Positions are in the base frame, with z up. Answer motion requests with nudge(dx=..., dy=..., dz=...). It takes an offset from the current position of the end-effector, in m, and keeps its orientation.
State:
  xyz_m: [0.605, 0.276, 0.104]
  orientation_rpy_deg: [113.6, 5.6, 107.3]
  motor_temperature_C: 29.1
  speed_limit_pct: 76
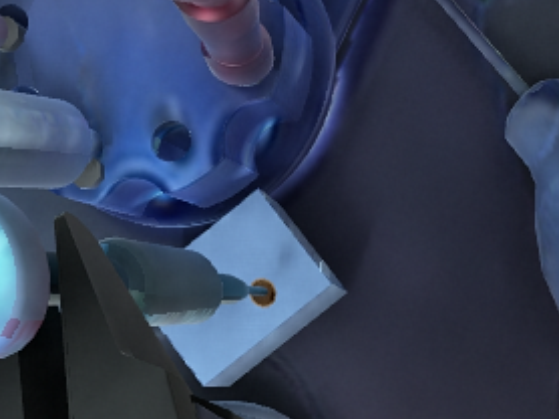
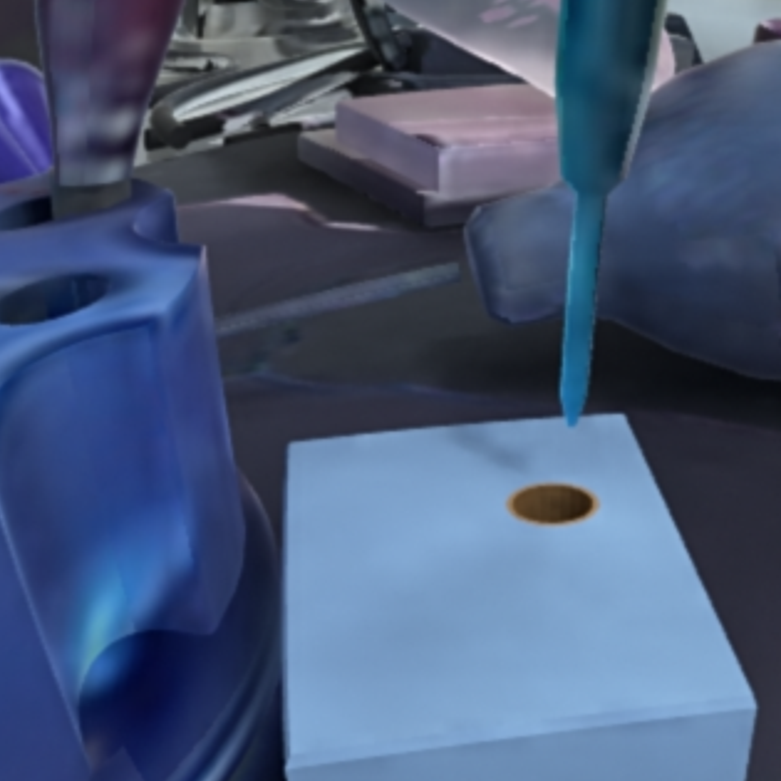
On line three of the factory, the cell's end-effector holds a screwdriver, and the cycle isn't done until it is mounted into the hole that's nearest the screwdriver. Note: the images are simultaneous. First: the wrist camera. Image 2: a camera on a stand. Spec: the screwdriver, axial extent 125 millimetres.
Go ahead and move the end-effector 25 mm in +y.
nudge(dx=0.000, dy=0.025, dz=0.000)
